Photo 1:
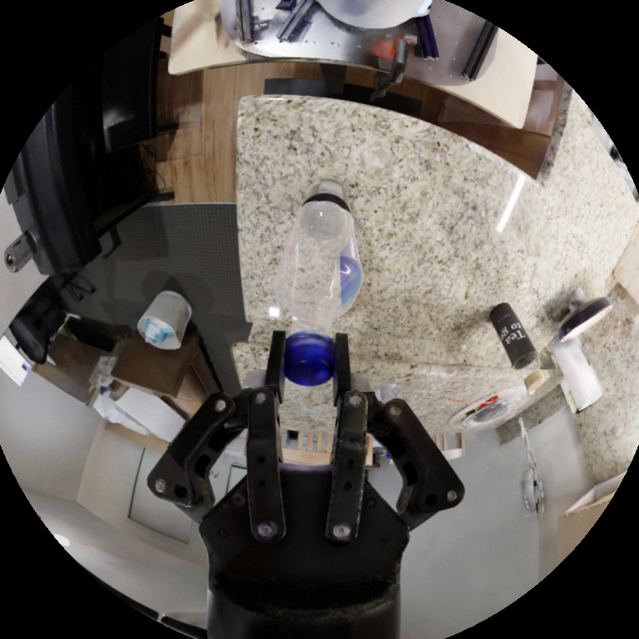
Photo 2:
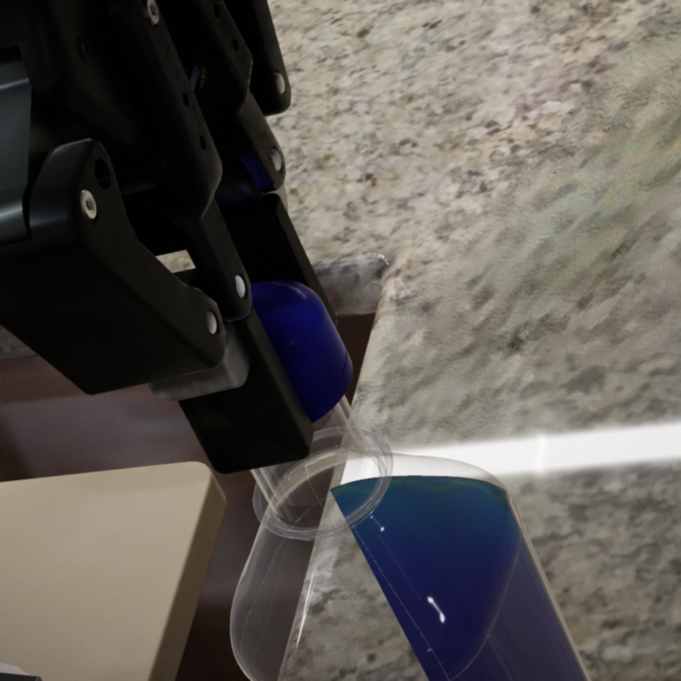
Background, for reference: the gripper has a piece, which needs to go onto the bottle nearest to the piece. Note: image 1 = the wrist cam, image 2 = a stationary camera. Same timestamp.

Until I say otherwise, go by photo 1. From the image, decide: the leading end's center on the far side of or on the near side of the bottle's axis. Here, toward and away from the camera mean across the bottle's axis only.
far side
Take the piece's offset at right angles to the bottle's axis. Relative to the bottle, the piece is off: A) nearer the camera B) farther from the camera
B
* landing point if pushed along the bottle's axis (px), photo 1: (310, 338)
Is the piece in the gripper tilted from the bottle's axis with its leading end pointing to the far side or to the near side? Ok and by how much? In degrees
0.4° to the far side
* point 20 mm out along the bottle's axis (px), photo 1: (308, 362)
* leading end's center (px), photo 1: (309, 347)
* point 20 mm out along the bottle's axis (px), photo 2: (253, 346)
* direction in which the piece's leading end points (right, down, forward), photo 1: [0.00, -0.71, 0.70]
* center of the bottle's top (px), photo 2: (287, 414)
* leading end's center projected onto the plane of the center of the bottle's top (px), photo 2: (296, 414)
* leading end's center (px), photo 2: (284, 390)
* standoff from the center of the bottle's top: 7.2 mm
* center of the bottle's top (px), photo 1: (311, 335)
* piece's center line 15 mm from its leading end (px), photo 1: (308, 368)
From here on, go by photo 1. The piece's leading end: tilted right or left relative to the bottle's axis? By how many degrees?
3.1° left
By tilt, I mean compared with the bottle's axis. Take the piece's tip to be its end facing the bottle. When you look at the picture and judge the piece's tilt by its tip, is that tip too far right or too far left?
The tip is too far left.
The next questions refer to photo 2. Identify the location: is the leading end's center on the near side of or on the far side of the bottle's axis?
near side
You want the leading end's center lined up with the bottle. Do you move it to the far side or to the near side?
far side
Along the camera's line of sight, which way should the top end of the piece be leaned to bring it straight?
Toward the camera
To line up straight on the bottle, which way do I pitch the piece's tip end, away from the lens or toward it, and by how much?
Away from the lens, 2.9°
